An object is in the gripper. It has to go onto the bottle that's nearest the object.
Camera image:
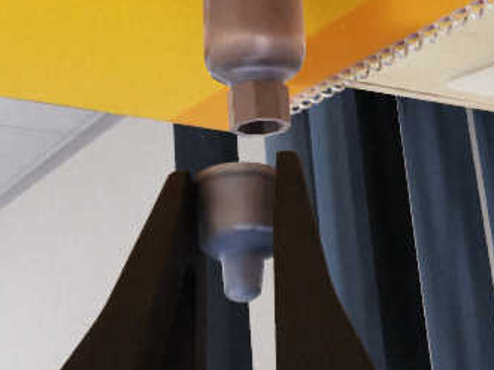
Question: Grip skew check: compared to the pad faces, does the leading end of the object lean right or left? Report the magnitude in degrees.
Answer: Left, 1°
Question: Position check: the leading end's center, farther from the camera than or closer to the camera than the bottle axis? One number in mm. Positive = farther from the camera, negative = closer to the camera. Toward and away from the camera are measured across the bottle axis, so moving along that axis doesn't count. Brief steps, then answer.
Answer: Leading end at (239, 181), bottle at (260, 128)
Gap along the axis ≈ 15.0 mm
Pushed straight on, it lands at (234, 104)
Its miss has a component of 25.5 px closer to the camera
Scale that way ≈ 1.63 px/mm
Offset = 25.5 / 1.63 = 15.6 mm
=> -15.6
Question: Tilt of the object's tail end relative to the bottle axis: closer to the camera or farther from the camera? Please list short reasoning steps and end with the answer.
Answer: If it were straight, the object would be seen about 76° from end-on
It's seen about 64° from end-on
Its tail end leans 76 - 64 = 12° closer to the camera, so its leading end points farther from the camera
=> Closer
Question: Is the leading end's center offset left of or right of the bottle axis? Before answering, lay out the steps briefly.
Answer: Leading end at (239, 181), bottle at (260, 128)
Gap along the axis ≈ 15.0 mm
Pushed straight on, it lands at (234, 104)
Its miss has a component of 23.9 px left
Scale that way ≈ 5.09 px/mm
Offset = 23.9 / 5.09 = 4.7 mm
=> Left
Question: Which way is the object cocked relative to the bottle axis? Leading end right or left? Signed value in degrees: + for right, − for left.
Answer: 2
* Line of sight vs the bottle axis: 72°
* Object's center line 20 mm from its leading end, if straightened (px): (247, 292)
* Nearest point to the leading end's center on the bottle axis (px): (265, 199)
